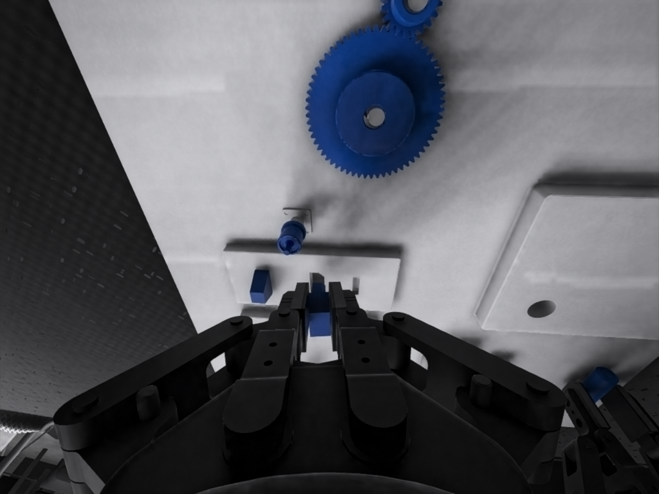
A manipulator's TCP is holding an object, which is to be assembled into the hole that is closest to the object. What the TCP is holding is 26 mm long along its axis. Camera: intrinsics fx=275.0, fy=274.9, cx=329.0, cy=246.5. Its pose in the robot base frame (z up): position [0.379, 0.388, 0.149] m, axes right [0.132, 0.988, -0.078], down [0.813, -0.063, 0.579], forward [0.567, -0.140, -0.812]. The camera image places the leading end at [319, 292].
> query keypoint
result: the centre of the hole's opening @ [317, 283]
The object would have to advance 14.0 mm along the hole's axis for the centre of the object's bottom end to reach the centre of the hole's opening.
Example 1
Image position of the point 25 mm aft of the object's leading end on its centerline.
[319, 323]

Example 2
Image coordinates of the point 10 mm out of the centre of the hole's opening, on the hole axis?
[315, 293]

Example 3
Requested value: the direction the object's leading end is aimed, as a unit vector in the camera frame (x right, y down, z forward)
[-0.04, -0.59, 0.81]

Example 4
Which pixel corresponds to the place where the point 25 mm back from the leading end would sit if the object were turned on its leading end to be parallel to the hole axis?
[314, 323]

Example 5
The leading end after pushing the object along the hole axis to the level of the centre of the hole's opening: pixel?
[321, 277]

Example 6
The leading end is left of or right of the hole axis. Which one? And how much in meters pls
right, 0.0025 m

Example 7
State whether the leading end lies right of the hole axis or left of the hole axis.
right

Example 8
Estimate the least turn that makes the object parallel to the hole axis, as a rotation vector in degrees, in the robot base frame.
[7, -1, 0]

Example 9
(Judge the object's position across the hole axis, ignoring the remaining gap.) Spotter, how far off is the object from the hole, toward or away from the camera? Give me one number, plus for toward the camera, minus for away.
+5.8 mm

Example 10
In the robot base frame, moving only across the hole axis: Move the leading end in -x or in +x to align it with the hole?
+x

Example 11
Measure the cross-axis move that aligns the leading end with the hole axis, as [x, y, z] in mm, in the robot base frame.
[4.9, -4.0, 0.0]

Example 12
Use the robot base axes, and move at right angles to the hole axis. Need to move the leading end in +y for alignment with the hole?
no

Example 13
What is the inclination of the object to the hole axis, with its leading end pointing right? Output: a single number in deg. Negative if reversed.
-7
